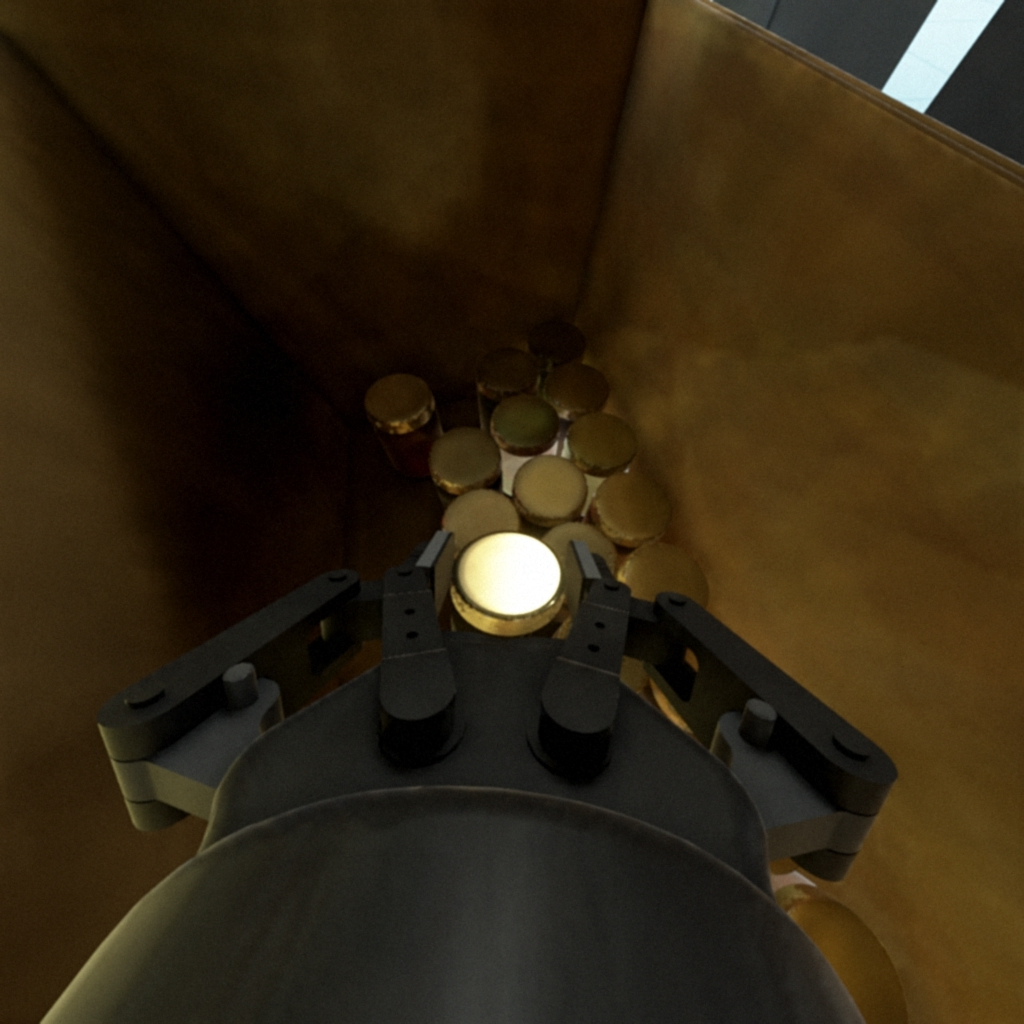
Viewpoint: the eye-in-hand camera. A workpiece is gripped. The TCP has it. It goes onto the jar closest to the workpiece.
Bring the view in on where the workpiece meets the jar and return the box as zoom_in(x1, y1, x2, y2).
zoom_in(430, 520, 640, 730)
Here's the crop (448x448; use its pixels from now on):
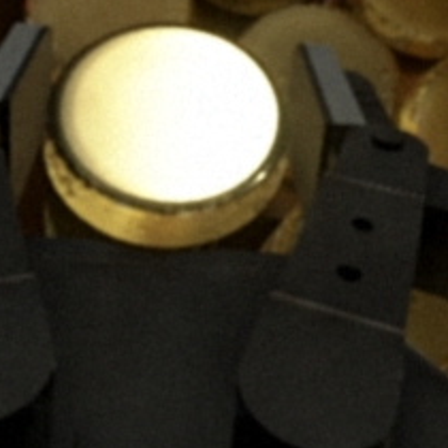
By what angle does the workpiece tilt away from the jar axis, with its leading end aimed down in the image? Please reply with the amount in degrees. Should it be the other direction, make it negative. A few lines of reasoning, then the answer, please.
Leading end at (166, 137)
10 mm back along its center line: (168, 107)
If it were straight, that would be at (165, 124)
The difference has a component of 17.4 px up in the image
At about 4.8 px/mm, that's 17.4 / 4.8 = 3.6 mm
Its top leans asin(3.6 / 10) = 21° that way, so its leading end points down in the image
Answer: 21
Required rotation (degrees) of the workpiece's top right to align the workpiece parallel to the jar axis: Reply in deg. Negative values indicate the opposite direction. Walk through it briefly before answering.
Leading end at (166, 137)
10 mm back along its center line: (168, 107)
If it were straight, that would be at (165, 124)
The difference has a component of 2.2 px right
At about 4.93 px/mm, that's 2.2 / 4.93 = 0.4 mm
Its top leans asin(0.4 / 10) = 2° that way, so its leading end points left
Answer: -2
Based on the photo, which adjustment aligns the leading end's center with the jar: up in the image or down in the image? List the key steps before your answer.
Leading end at (166, 137), jar at (130, 191)
Gap along the axis ≈ 43.6 mm
Pushed straight on, it lands at (167, 179)
Its miss has a component of 11.7 px up in the image
Scale that way ≈ 3.86 px/mm
Offset = 11.7 / 3.86 = 3.0 mm
Answer: Down
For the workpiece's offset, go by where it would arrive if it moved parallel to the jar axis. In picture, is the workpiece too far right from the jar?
Yes
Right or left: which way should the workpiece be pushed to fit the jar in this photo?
It should be pushed to the left.
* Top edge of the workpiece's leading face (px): (165, 48)
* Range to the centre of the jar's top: 21.0 cm
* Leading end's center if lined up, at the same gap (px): (120, 151)
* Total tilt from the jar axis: 21 degrees
